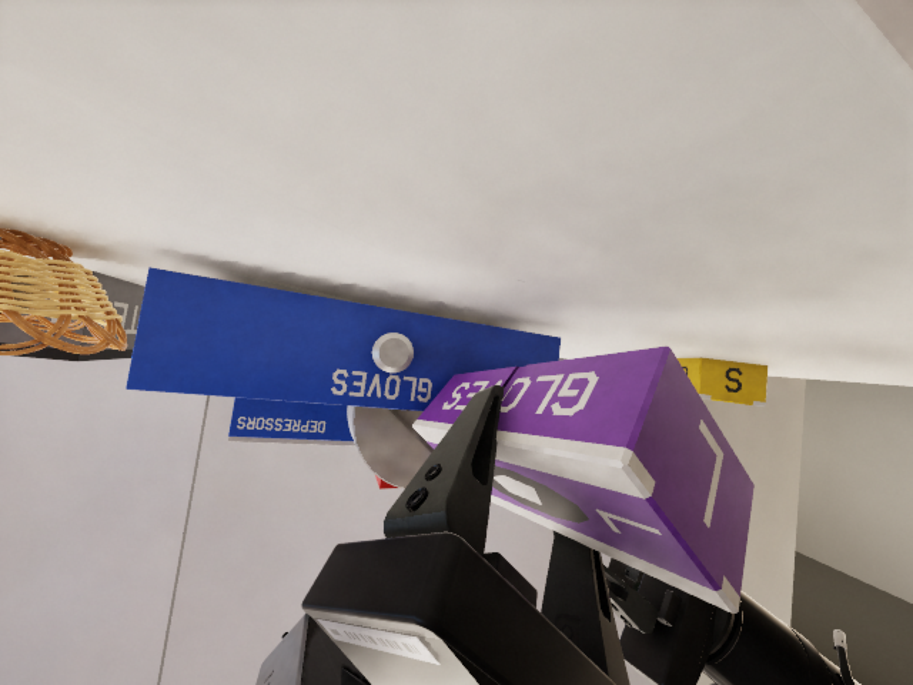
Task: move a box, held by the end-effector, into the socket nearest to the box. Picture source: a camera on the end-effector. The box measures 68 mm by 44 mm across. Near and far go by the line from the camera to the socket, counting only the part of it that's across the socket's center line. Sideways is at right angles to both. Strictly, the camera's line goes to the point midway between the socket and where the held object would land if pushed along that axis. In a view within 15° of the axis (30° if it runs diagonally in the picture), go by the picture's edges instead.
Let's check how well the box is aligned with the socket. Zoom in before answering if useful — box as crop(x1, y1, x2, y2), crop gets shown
crop(260, 115, 830, 685)
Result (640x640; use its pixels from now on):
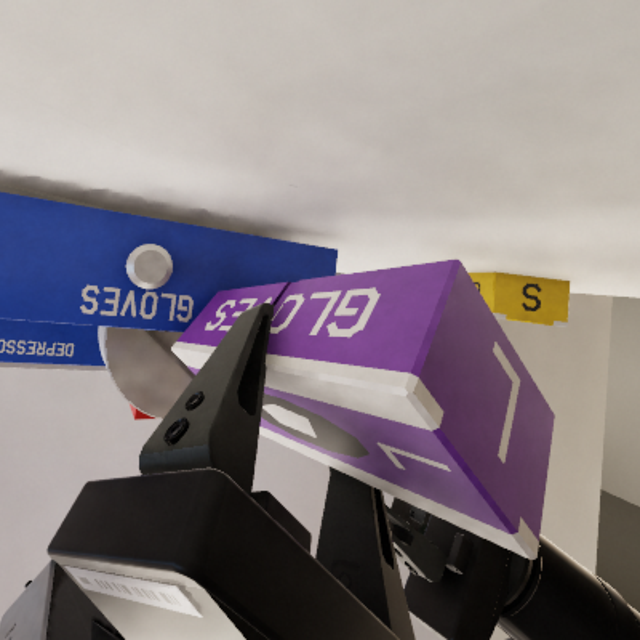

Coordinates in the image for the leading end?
[232, 358]

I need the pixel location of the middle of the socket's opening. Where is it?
[193, 334]

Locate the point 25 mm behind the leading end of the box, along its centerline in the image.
[259, 363]

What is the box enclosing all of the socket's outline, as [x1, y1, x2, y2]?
[139, 280, 239, 387]

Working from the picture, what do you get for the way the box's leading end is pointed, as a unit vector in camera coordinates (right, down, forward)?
[-0.52, 0.16, 0.84]

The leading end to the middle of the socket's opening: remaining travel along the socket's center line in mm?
Can't tell exactly from this far: probably 43 to 70 mm. A closer look would help.

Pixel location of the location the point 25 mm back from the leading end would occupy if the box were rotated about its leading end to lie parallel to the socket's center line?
[255, 372]

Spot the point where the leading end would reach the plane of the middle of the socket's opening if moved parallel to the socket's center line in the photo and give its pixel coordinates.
[194, 335]

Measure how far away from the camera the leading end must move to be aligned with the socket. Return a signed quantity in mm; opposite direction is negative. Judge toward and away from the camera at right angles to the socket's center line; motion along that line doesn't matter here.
-1

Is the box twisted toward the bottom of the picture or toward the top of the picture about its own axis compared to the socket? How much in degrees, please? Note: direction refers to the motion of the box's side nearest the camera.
0°

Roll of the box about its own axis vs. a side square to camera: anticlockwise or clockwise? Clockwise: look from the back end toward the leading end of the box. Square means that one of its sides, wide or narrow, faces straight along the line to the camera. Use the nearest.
clockwise

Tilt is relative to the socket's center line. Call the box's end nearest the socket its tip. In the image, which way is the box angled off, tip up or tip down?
Tip down

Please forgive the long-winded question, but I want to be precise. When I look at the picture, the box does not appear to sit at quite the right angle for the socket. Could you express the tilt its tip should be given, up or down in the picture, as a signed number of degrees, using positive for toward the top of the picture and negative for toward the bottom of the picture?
+11°
